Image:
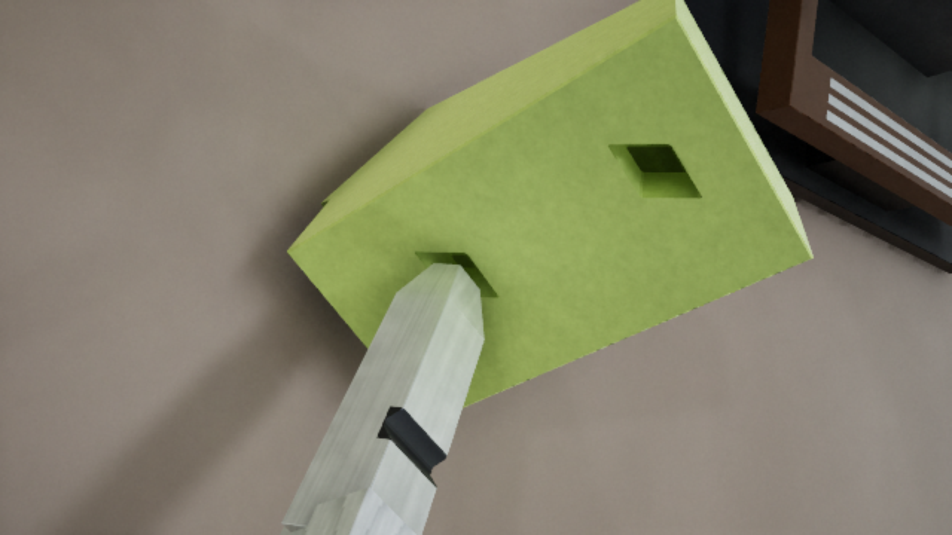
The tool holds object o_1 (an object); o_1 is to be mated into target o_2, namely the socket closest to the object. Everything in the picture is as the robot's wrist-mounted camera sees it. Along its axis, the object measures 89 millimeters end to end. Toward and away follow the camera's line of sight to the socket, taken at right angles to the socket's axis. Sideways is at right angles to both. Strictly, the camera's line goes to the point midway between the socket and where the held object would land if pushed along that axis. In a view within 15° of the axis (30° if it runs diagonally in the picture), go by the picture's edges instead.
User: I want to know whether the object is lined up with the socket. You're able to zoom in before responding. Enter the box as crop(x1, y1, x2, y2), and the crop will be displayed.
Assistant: crop(310, 140, 620, 450)
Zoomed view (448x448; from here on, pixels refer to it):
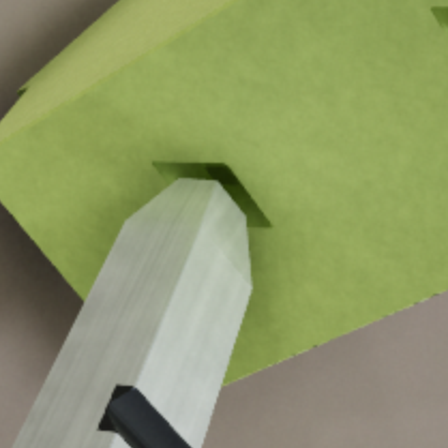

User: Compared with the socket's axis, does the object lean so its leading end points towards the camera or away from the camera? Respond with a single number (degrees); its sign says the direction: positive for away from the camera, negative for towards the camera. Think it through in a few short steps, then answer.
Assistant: If it were straight, the object would be seen about 33° from end-on
It's seen about 38° from end-on
Its tail end leans 38 - 33 = 5° away from the camera, so its leading end points towards the camera
Answer: -5

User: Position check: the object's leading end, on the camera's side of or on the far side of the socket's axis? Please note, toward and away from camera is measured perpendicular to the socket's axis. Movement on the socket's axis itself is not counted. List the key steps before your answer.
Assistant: Leading end at (212, 196), socket at (212, 195)
Gap along the axis ≈ 3.0 mm
Pushed straight in, it lands at (217, 185)
Its miss has a component of 11.3 px towards the camera
Scale that way ≈ 6.55 px/mm
Offset = 11.3 / 6.55 = 1.7 mm
Answer: camera's side

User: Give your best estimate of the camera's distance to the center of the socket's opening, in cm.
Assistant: 14.6 cm

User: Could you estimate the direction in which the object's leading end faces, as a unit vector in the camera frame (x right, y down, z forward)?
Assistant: [0.21, -0.56, 0.80]

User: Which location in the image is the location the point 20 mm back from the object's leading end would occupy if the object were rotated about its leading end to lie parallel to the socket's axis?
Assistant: (173, 287)
